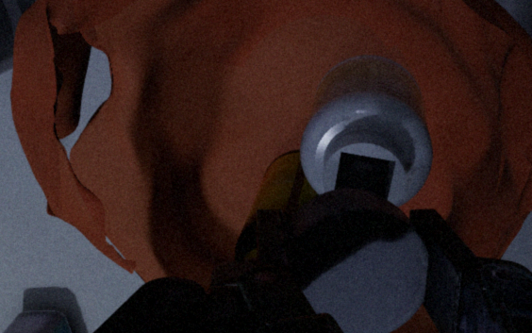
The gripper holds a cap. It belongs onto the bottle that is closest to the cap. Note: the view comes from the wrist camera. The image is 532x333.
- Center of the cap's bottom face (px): [345, 246]
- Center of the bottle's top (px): [363, 180]
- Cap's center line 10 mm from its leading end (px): [351, 265]
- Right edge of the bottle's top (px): [406, 184]
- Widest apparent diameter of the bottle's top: 84 px
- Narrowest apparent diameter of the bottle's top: 74 px
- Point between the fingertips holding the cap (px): [343, 240]
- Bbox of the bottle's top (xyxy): [322, 142, 406, 216]
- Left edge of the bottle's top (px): [322, 176]
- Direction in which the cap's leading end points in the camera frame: [-0.01, -0.29, 0.96]
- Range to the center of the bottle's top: 23.3 cm
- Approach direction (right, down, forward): [0.22, -0.35, 0.91]
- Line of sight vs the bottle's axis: 26 deg
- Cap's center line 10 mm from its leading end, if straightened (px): [343, 267]
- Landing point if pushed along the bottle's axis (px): [353, 157]
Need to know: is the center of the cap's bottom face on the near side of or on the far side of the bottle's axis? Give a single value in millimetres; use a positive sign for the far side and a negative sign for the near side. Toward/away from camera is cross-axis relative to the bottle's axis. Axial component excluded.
-10
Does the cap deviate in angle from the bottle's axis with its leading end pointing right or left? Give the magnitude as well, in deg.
13 deg left
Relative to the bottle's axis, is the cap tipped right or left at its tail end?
Right
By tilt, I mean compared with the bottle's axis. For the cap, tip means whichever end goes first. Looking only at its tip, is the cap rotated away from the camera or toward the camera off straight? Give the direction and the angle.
Away from the camera, 4°
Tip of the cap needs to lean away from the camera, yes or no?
No
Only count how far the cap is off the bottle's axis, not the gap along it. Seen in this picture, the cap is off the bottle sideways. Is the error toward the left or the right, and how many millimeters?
Toward the left, 4 mm
